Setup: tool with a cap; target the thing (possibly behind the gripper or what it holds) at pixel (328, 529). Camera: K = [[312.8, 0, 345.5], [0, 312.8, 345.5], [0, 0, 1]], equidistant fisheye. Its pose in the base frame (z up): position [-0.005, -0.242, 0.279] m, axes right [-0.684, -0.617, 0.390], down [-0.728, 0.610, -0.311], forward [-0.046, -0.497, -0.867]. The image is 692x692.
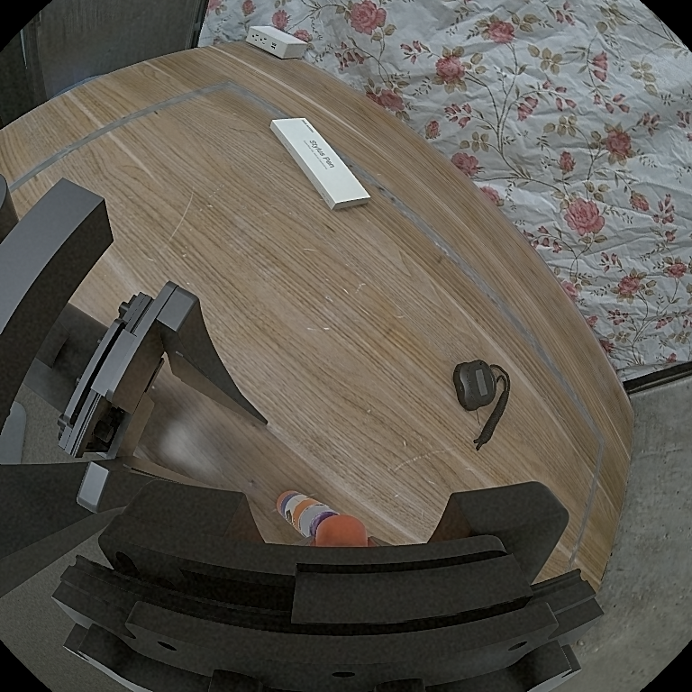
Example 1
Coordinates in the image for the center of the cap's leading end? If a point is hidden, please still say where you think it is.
(341, 534)
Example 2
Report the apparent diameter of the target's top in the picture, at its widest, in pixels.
39 px
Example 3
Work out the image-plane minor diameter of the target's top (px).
36 px
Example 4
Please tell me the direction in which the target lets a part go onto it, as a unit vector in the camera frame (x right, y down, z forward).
[-0.39, 0.31, 0.87]
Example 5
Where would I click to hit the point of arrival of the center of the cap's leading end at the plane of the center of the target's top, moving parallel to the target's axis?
(327, 526)
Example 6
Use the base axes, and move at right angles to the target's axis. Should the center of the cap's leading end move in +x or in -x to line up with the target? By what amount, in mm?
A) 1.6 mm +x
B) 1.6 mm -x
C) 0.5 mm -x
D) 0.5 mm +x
B
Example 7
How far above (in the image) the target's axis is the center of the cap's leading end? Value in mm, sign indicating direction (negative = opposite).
2.2
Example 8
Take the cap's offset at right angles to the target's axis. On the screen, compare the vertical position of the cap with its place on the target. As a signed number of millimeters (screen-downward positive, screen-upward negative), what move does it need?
+2.2 mm
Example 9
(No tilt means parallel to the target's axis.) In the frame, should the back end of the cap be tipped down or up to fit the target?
up
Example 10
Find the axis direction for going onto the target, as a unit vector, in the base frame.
[0.00, 0.00, -1.00]
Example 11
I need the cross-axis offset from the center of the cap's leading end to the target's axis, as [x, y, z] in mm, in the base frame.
[-1.6, 1.5, 0.0]
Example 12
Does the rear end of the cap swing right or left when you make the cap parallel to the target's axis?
right
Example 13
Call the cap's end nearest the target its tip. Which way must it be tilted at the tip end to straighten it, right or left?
left
